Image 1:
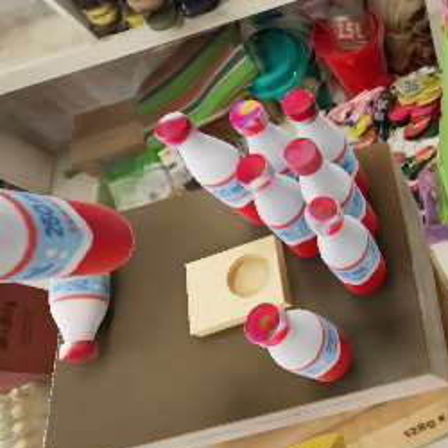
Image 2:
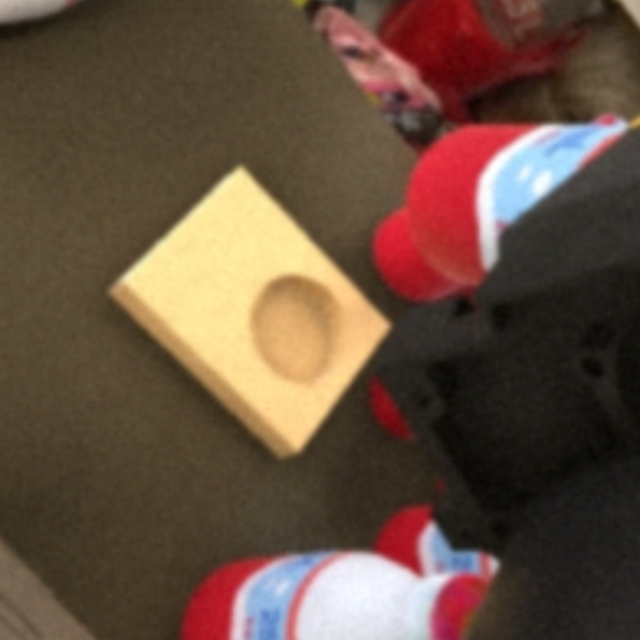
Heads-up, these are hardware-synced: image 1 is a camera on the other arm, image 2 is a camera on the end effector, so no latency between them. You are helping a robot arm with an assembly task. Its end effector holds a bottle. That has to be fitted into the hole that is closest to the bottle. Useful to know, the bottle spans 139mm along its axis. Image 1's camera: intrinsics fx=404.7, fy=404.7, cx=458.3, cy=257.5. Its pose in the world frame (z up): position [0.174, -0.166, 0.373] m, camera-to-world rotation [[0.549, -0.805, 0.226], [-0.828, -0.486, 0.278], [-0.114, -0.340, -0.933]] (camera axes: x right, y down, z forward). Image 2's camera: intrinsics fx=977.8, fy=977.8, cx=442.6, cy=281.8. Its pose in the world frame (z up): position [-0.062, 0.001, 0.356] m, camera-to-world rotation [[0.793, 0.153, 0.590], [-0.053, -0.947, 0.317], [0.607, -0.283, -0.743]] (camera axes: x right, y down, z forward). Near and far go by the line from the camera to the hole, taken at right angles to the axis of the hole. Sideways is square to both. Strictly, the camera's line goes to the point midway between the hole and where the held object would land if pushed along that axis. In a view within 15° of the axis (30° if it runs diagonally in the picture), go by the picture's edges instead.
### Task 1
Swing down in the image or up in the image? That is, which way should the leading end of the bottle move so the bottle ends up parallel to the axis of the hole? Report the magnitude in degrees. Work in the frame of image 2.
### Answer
18° down
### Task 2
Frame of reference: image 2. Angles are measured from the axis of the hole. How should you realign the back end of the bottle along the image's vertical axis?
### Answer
Tilt it up
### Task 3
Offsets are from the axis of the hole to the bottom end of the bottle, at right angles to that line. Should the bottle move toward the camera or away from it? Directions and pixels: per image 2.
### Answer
away
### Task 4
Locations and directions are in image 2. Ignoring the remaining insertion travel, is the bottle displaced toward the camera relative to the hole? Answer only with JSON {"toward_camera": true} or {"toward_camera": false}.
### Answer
{"toward_camera": true}
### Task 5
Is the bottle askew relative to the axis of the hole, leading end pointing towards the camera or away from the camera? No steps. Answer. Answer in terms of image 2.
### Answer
Away
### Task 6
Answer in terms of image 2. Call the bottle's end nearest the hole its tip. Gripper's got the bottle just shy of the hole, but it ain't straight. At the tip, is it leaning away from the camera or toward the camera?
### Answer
Away
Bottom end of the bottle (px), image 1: [98, 239]
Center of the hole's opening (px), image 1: [248, 274]
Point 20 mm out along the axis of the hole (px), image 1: [235, 268]
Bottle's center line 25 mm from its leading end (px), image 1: [69, 238]
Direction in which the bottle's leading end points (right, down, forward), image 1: [-0.19, -0.02, 0.98]
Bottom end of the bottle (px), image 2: [470, 202]
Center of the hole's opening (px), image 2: [300, 328]
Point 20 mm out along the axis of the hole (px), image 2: [325, 316]
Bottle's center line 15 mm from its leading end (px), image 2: [496, 206]
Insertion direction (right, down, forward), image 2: [-0.61, 0.28, 0.74]
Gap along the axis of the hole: 143.3 mm
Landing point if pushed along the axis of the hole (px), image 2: [250, 323]
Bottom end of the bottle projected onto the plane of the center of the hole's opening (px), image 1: [233, 294]
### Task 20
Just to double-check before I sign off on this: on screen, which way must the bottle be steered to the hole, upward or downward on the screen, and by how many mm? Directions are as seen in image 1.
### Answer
Upward, 23.2 mm
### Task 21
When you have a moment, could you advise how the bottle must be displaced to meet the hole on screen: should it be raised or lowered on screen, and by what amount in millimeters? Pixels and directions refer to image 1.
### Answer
Raised, 23.2 mm
